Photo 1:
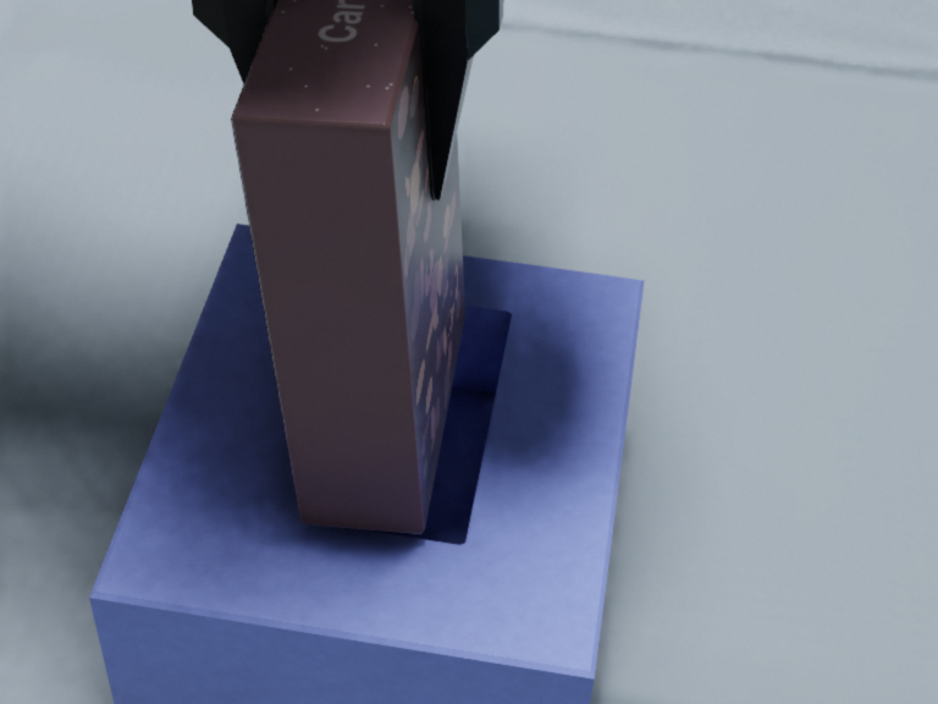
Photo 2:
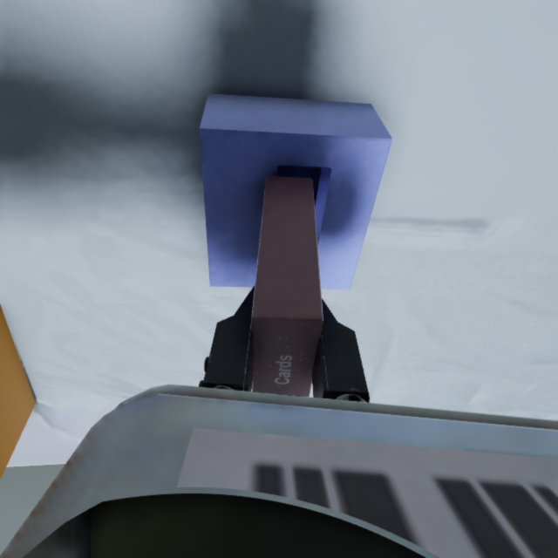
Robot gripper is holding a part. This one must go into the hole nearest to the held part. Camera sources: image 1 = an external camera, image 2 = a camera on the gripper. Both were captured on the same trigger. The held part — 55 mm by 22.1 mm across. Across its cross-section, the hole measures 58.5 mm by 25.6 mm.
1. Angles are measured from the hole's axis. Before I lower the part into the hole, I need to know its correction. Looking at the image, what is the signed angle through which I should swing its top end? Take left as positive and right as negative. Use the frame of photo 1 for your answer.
-4°
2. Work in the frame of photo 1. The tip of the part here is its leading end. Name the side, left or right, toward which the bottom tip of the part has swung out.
right
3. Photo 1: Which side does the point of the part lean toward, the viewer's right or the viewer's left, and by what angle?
The viewer's right, 4°
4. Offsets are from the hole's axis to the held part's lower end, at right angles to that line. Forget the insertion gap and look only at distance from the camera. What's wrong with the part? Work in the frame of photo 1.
Too close to the camera.
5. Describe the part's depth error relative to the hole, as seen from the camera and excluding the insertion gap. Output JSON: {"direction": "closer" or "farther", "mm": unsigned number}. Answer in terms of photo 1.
{"direction": "closer", "mm": 2.1}
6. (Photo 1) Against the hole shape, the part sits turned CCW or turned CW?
CCW
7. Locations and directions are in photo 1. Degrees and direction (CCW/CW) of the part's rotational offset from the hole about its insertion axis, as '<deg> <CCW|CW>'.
2 CCW
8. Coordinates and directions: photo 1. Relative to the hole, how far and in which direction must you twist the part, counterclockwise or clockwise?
Twist it 2° clockwise.
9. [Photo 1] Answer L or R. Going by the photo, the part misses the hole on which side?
L
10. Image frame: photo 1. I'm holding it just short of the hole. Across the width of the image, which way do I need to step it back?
To the right.
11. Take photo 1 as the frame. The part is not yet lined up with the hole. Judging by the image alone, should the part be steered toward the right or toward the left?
Toward the right
